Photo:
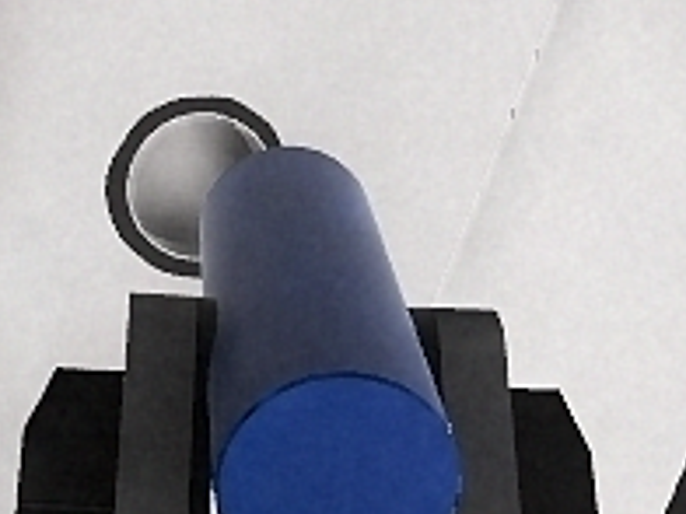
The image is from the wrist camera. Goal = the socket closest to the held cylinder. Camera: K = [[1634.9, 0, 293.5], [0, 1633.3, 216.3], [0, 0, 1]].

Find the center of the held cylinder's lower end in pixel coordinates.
(286, 227)
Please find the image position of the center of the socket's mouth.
(202, 187)
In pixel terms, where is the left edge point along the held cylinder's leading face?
(199, 226)
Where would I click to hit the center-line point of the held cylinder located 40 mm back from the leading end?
(325, 423)
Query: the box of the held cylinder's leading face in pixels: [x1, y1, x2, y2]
[199, 144, 372, 307]
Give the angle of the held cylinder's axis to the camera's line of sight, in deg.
20.3°
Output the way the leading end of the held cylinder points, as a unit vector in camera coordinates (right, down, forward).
[-0.07, -0.33, 0.94]
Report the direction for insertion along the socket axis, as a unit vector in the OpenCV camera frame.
[-0.27, -0.19, 0.94]
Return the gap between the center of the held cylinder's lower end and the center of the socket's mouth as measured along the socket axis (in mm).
39.9 mm
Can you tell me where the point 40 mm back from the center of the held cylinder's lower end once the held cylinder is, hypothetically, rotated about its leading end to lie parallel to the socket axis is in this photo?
(440, 340)
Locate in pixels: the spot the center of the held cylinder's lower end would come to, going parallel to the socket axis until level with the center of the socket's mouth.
(193, 159)
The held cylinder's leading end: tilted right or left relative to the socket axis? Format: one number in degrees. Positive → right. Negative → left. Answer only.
11.3
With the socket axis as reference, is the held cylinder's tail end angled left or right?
Left
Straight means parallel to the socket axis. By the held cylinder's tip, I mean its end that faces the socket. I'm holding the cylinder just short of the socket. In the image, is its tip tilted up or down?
Up
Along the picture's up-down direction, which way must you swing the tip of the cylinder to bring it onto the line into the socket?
Downward
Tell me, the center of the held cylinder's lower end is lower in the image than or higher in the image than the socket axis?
Higher
